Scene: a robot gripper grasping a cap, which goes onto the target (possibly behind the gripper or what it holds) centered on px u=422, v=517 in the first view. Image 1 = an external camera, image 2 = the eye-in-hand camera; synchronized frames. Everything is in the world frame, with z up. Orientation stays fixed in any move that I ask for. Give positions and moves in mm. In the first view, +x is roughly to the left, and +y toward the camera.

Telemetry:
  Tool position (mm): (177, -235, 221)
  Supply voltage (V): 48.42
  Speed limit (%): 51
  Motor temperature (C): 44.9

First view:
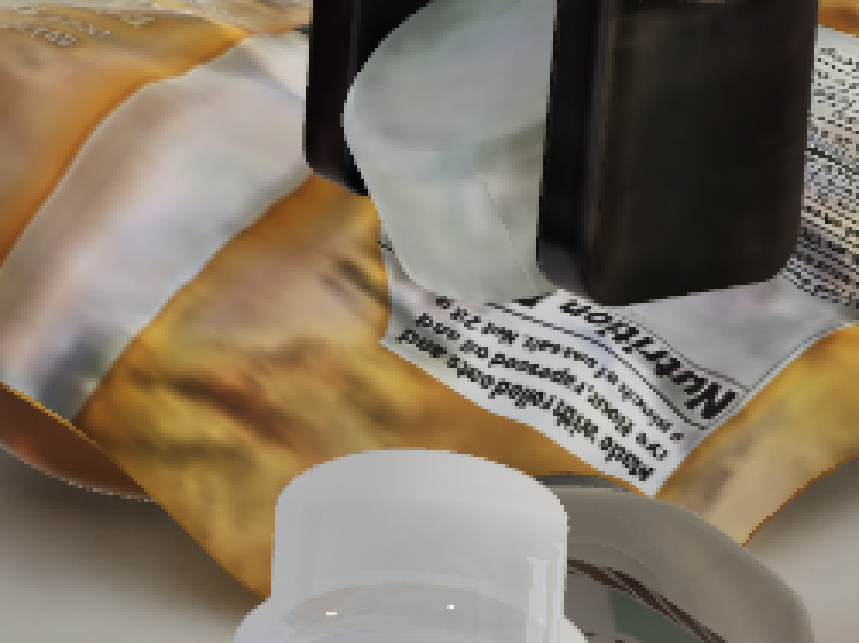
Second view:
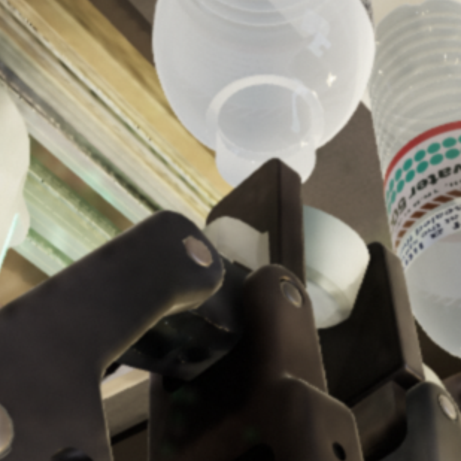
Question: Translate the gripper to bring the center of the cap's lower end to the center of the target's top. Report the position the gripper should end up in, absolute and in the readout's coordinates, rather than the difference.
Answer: (186, -233, 192)
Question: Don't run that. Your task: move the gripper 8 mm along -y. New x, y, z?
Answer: (177, -243, 221)
